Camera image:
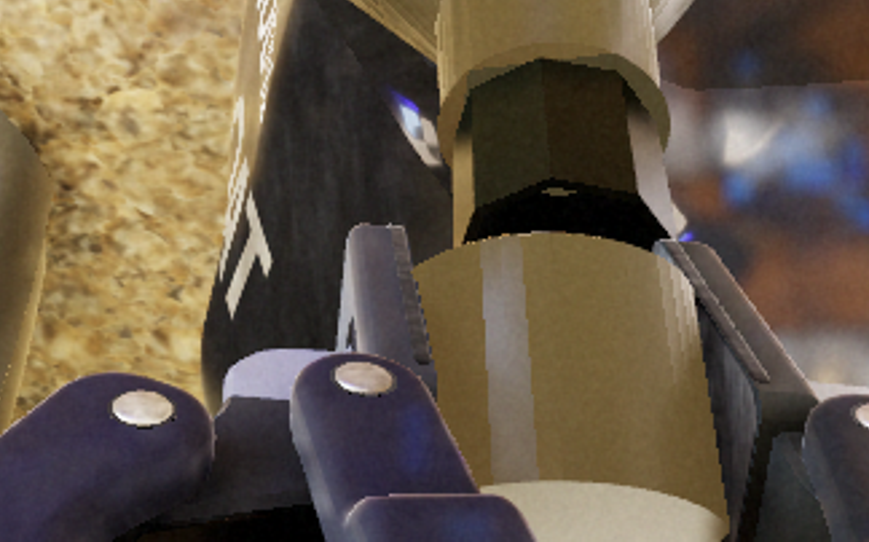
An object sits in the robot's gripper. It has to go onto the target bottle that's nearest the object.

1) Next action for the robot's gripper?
Tilt the object's back end 14° toward the camera, pivoting on its leading end. Shift the object 3 mm right and 10 mm away from the camera. Then guide it straight on.
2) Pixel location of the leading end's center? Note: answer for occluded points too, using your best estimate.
(539, 303)
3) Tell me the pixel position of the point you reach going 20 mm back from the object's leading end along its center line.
(554, 485)
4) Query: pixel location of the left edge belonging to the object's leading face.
(392, 308)
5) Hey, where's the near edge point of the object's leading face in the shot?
(532, 229)
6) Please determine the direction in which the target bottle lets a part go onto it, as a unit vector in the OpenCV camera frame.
[0.13, -0.60, 0.79]
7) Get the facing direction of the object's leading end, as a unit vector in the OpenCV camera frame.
[0.08, -0.78, 0.63]
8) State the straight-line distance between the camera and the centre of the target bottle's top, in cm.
17.6 cm
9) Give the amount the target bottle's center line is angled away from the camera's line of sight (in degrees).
47°
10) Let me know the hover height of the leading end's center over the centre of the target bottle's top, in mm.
16 mm
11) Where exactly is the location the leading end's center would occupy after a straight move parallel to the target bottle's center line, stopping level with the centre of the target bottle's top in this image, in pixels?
(532, 200)
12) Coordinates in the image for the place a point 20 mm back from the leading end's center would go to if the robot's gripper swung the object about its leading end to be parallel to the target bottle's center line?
(551, 461)
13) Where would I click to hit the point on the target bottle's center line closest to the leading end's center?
(574, 361)
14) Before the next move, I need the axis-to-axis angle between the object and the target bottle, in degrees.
14°
